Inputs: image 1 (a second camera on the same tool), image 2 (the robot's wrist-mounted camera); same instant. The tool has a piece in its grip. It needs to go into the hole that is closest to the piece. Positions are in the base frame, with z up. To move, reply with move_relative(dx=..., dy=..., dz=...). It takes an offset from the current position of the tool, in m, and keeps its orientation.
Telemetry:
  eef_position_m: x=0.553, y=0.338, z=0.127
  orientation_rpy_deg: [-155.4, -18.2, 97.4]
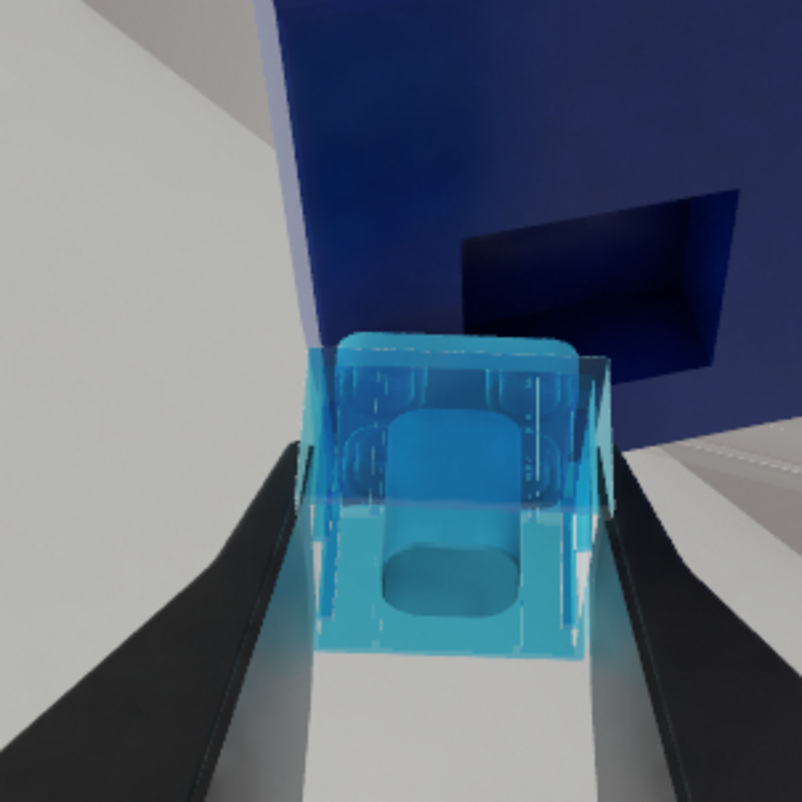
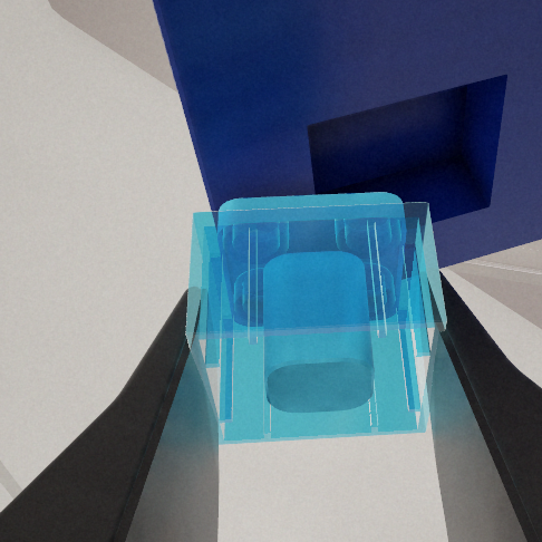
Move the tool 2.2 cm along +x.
move_relative(dx=0.022, dy=0.000, dz=0.000)
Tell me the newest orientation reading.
[-155.4, -18.2, 97.4]
